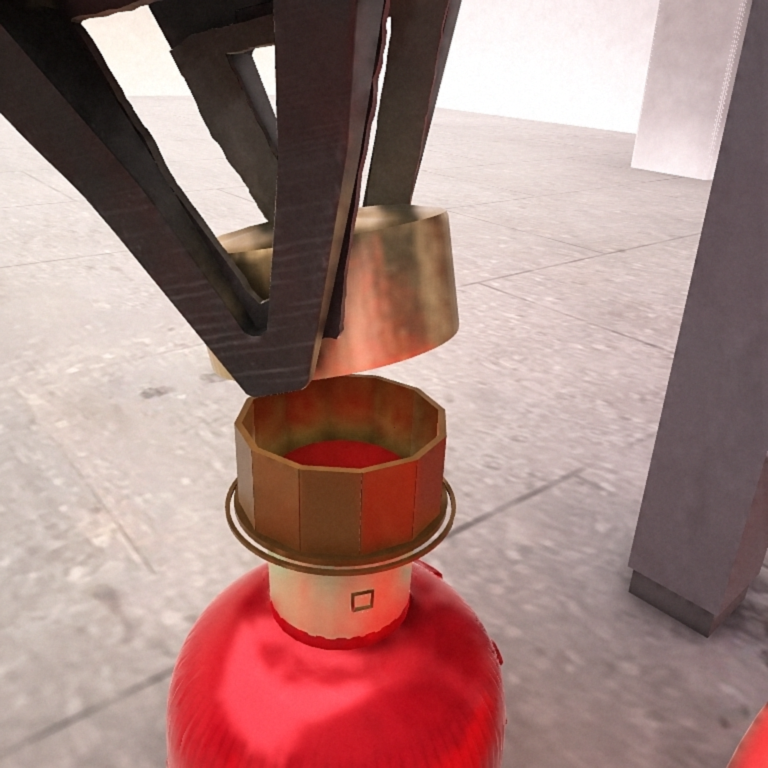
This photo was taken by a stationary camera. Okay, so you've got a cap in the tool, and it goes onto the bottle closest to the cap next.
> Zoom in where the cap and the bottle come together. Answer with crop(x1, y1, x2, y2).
crop(140, 180, 520, 560)
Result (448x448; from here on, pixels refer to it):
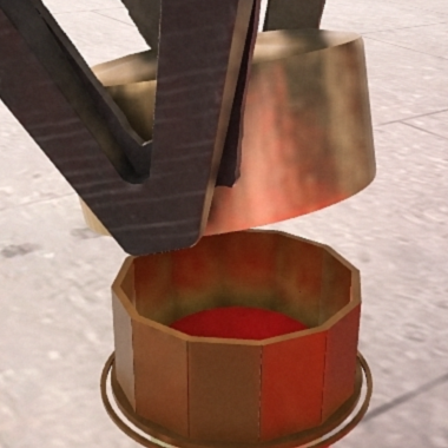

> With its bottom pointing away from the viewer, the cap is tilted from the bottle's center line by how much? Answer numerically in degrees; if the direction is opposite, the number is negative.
-9

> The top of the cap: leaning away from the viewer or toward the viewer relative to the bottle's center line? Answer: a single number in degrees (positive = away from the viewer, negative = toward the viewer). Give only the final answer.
9

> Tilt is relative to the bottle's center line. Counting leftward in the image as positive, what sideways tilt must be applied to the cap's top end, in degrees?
-10°

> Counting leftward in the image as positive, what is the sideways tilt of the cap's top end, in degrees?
10°

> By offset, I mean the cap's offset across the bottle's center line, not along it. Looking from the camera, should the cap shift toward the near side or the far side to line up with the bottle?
Near side

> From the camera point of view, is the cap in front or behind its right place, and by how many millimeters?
Behind, 2.1 mm
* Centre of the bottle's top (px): x=239, y=277
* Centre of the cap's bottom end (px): x=231, y=193
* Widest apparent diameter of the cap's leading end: 296 px
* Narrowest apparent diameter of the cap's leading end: 67 px
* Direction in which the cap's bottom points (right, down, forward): [0.16, 0.95, 0.29]
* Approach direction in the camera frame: [-0.03, 0.90, 0.43]
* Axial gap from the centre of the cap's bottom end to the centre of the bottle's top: 14.3 mm
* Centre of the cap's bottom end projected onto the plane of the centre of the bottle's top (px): x=231, y=271
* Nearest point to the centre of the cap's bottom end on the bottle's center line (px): x=240, y=199
